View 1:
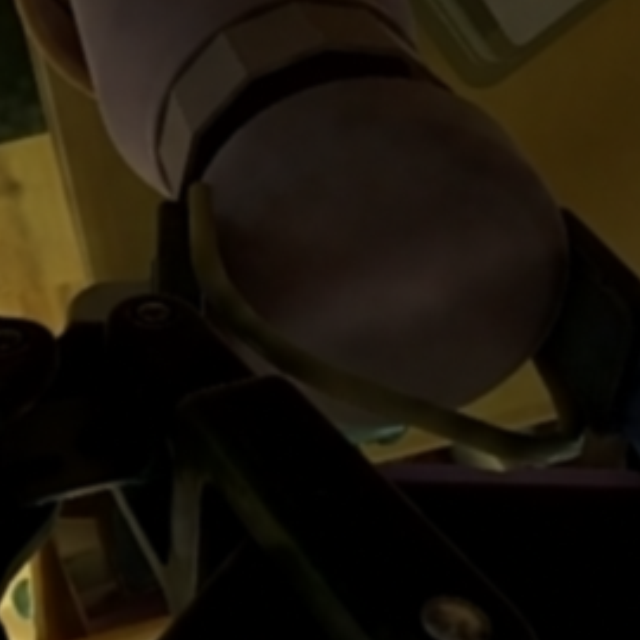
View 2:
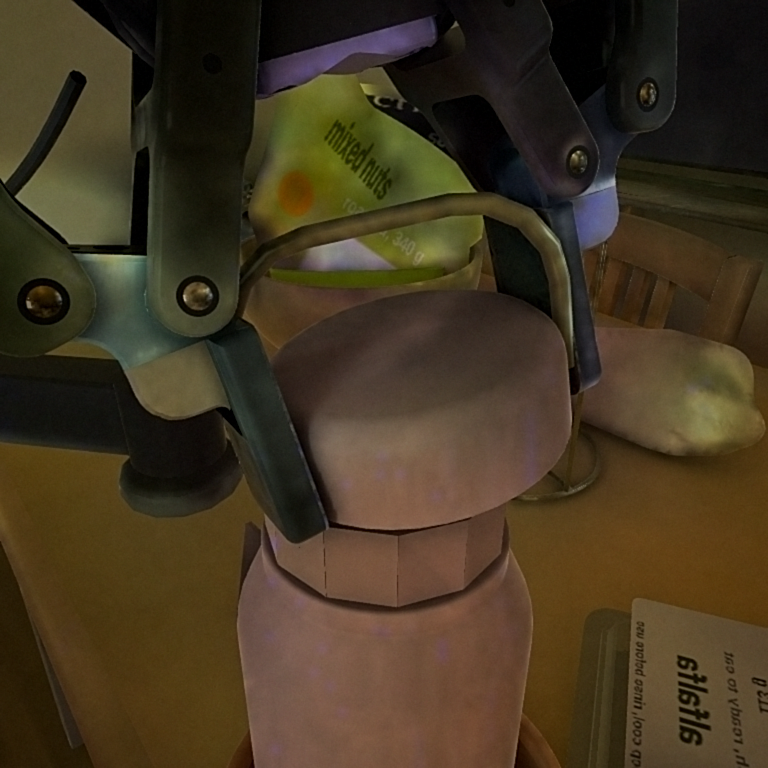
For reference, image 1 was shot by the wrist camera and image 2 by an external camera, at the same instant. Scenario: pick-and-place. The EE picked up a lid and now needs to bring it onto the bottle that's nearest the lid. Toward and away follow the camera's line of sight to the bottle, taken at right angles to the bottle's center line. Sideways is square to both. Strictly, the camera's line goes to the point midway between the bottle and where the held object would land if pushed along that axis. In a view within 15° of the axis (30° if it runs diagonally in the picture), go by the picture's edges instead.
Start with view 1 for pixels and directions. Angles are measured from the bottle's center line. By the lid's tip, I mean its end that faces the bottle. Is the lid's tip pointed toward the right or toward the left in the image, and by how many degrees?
Toward the right, 7.5°
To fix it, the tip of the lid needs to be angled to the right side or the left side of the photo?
It needs to be angled to the left side.
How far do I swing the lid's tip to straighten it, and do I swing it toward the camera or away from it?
9.1°, toward the camera
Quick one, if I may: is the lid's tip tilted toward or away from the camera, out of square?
Away
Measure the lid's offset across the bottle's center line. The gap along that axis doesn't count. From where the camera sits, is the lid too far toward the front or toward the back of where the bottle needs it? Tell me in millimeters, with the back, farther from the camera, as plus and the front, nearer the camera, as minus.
+7.9 mm
